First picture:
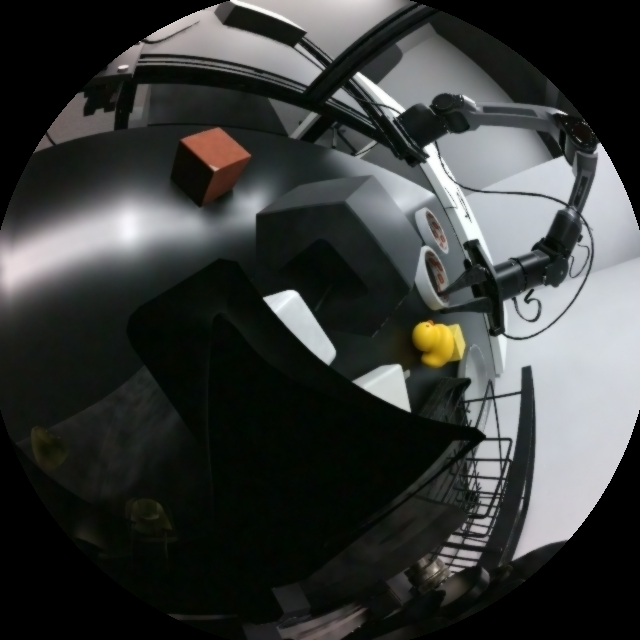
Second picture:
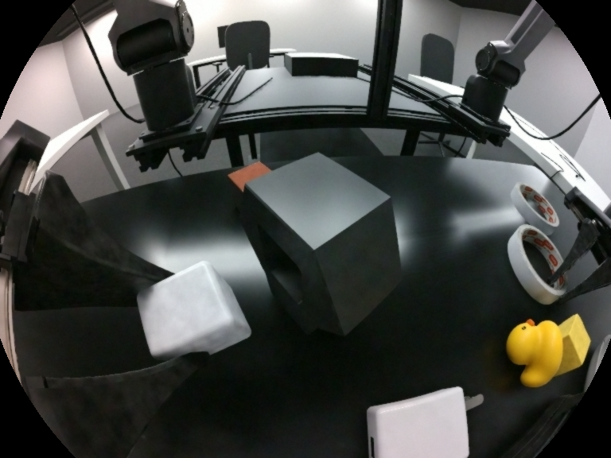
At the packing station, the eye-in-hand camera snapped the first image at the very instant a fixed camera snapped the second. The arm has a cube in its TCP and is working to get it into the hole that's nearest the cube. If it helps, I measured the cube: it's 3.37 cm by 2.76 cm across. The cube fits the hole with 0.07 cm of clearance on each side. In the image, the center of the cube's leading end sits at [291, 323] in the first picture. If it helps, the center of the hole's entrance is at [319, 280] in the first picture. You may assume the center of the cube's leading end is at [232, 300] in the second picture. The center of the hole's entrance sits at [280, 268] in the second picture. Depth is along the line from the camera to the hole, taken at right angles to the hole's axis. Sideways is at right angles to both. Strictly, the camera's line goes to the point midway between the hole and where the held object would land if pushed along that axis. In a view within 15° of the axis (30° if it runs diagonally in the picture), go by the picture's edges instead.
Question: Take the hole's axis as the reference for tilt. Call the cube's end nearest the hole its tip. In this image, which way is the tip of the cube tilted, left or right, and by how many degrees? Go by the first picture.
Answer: Right, 9 degrees
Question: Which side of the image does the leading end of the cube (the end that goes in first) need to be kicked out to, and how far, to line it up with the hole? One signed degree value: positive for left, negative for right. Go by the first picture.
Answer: 9°
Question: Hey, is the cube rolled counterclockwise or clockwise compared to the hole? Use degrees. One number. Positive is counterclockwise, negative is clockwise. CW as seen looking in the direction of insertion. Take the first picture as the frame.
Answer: -8
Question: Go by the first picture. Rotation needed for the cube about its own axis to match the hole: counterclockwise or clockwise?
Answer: counterclockwise
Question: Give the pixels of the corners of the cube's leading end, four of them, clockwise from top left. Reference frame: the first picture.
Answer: [251, 300], [297, 285], [340, 352], [286, 348]
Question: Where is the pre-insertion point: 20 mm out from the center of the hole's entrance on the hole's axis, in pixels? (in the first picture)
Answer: [296, 314]
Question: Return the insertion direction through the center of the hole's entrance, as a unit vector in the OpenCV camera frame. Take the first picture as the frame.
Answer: [0.43, -0.72, 0.55]
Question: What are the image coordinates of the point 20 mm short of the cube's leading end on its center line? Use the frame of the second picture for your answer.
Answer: [190, 320]
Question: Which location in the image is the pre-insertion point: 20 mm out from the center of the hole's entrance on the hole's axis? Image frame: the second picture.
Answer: [240, 294]
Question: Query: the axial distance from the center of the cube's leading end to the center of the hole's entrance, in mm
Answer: 24.3
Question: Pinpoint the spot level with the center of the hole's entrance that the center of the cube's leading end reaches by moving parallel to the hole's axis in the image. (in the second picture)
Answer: [281, 269]
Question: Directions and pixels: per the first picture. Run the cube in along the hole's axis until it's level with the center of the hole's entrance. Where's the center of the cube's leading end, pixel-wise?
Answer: [319, 281]
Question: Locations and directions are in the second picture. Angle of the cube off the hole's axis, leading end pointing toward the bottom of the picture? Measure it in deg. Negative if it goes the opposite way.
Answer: +6
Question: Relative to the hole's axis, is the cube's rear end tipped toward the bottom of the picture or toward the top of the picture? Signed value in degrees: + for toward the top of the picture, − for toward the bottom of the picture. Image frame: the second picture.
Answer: +6
